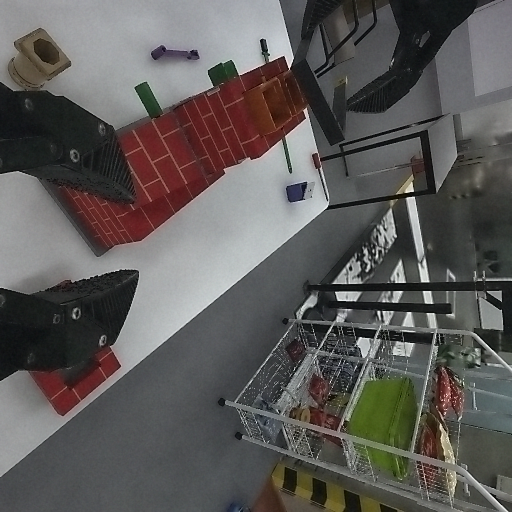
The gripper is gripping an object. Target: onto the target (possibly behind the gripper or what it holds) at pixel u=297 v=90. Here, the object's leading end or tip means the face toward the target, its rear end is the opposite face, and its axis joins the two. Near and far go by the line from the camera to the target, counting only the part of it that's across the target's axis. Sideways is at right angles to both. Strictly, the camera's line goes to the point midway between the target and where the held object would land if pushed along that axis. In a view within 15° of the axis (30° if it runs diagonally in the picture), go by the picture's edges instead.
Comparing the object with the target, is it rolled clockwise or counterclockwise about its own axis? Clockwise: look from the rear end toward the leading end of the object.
counterclockwise
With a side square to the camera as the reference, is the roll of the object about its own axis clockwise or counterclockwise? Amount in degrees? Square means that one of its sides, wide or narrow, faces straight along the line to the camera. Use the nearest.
counterclockwise, 15°
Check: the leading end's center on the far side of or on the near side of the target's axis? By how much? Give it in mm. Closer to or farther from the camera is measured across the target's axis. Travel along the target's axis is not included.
Hard to tell from this view: probably between 3.0 mm to the near side and 8.0 mm to the far side. A closer look or another angle would help.
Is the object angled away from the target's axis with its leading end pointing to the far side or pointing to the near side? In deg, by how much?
near side, 11°
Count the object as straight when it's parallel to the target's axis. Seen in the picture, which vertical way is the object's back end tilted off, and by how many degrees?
Up, 7°
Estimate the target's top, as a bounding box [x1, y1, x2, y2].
[281, 64, 311, 115]
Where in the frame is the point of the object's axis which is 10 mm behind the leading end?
[327, 72]
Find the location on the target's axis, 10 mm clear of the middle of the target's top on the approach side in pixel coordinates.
[305, 86]
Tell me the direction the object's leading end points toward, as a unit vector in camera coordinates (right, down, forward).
[-0.81, 0.26, 0.52]
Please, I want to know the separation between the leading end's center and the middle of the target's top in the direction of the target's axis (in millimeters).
25.7 mm
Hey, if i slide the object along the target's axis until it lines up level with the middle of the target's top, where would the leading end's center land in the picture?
[296, 87]
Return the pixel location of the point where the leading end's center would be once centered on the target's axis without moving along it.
[319, 80]
